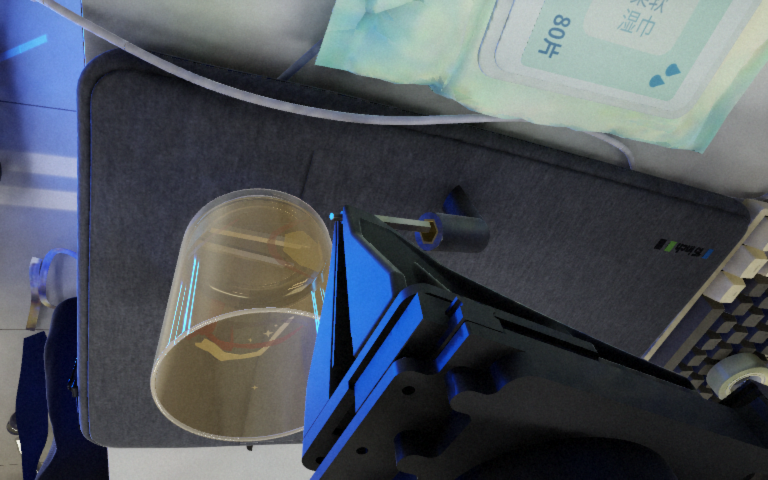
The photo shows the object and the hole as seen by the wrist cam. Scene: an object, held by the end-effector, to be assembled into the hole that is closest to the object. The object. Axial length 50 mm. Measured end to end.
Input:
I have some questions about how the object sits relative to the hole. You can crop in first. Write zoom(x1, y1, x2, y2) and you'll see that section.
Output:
zoom(370, 170, 470, 270)
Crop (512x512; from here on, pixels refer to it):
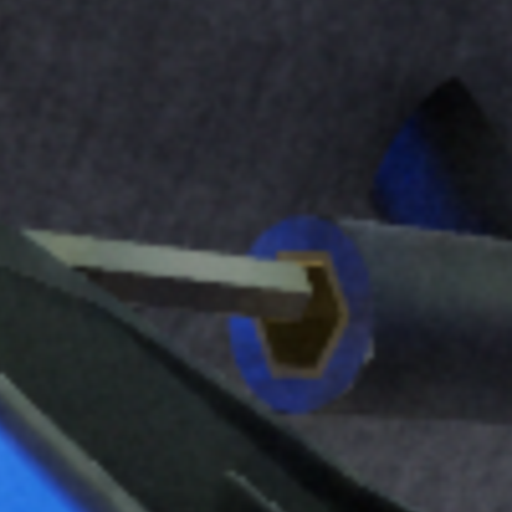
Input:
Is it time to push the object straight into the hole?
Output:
No. Shift the object 1.8 mm toward the bottom of the picture and 1.6 mm away from the viewer. Then slide it straight in.
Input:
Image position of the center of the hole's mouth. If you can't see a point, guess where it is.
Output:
(299, 314)
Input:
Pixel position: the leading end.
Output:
(289, 292)
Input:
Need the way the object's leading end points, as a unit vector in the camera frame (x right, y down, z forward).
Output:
[0.76, 0.06, 0.65]
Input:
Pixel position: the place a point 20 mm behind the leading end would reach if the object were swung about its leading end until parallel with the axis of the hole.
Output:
(114, 275)
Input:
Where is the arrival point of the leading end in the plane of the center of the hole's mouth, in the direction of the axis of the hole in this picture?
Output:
(314, 295)
